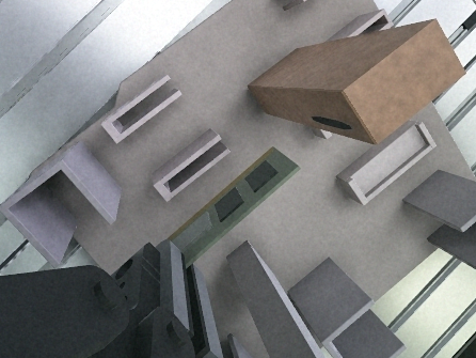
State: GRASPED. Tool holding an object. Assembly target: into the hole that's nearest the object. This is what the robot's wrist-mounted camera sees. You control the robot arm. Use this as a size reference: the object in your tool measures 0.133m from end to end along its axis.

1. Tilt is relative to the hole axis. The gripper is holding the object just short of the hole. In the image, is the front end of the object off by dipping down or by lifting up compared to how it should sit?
up
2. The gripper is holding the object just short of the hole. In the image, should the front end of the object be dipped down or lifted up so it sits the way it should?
down
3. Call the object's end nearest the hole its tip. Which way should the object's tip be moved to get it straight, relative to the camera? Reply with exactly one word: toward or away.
away
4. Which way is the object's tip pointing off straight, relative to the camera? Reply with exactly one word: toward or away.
toward
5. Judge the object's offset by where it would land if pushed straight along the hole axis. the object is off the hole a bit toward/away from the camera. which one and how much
toward, 3.8 mm
